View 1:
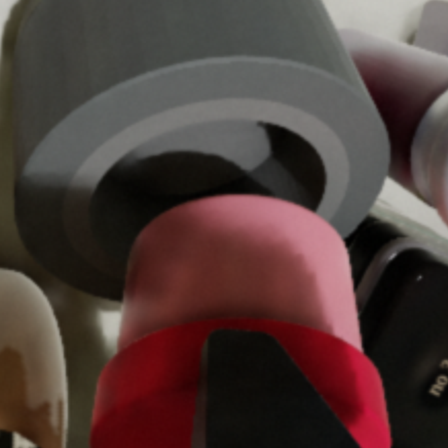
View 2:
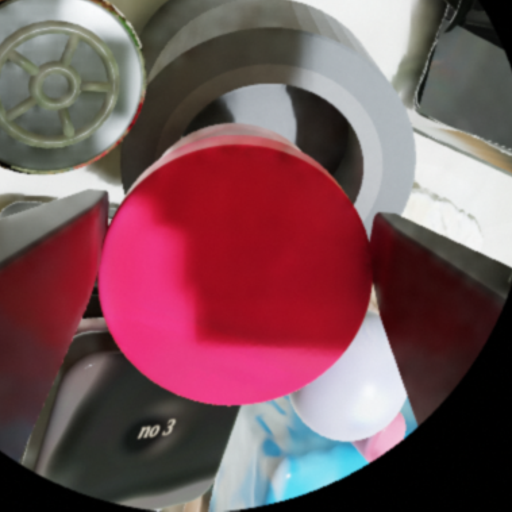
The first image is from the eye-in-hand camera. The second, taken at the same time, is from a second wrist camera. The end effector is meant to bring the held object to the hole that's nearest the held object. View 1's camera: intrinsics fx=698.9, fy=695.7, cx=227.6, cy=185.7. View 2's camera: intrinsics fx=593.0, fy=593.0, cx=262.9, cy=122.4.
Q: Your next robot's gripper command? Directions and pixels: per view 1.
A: Swing the held object's tail end 11.5 degrees right and 6.3 degrees to the far side, pivoting on its leading end. Shift the held object 3 mm left and 11 mm to the near side. Then guide it straight in.
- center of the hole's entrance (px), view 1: [210, 206]
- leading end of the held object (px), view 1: [238, 266]
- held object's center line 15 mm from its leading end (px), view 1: [238, 322]
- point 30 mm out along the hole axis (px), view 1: [239, 324]
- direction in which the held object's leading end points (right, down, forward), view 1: [0.01, -0.72, 0.70]
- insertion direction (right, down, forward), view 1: [-0.21, -0.75, 0.63]
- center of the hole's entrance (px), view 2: [269, 173]
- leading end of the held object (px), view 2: [234, 212]
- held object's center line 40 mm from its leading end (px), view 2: [236, 273]
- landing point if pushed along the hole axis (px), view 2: [234, 194]
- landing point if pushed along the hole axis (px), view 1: [229, 232]

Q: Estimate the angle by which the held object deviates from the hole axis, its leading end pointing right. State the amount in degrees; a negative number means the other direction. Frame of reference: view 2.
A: -2.1

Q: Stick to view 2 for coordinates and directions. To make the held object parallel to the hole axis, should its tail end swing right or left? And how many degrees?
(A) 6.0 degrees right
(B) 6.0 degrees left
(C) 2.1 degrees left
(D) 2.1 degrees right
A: C
